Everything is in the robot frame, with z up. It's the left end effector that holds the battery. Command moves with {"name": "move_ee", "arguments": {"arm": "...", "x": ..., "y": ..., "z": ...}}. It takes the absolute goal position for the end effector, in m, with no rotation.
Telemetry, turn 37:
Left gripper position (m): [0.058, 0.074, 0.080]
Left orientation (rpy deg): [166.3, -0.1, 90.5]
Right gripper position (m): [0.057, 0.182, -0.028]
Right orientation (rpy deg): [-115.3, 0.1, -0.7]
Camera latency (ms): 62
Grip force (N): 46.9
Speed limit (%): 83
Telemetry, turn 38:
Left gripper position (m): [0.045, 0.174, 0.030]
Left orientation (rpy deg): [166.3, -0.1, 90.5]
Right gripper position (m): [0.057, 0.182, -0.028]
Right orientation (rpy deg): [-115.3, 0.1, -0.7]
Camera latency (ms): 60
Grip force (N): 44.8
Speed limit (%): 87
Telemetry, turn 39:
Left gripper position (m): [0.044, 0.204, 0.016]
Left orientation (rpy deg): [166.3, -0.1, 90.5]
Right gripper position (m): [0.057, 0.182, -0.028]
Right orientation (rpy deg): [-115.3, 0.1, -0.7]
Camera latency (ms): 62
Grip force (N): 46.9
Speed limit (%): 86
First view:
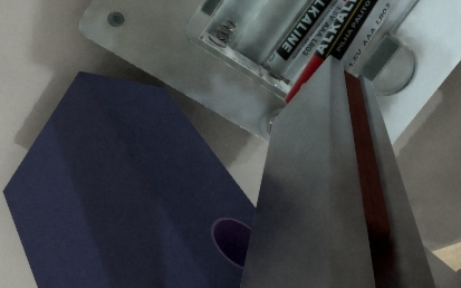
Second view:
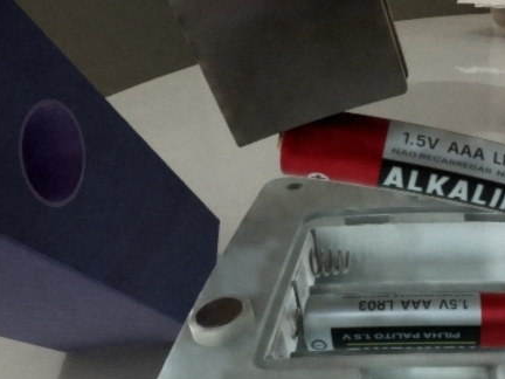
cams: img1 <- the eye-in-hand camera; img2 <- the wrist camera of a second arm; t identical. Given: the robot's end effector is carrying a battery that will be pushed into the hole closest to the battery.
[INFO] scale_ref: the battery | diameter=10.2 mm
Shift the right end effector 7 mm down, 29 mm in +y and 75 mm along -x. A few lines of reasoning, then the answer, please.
Now at [0.057, 0.182, -0.028]
Move by [-0.075, 0.029, -0.007]
x: 0.057 - 0.075 = -0.018
y: 0.182 + 0.029 = 0.211
z: -0.028 - 0.007 = -0.035
=> {"name": "move_ee", "arguments": {"arm": "right", "x": -0.018, "y": 0.211, "z": -0.035}}
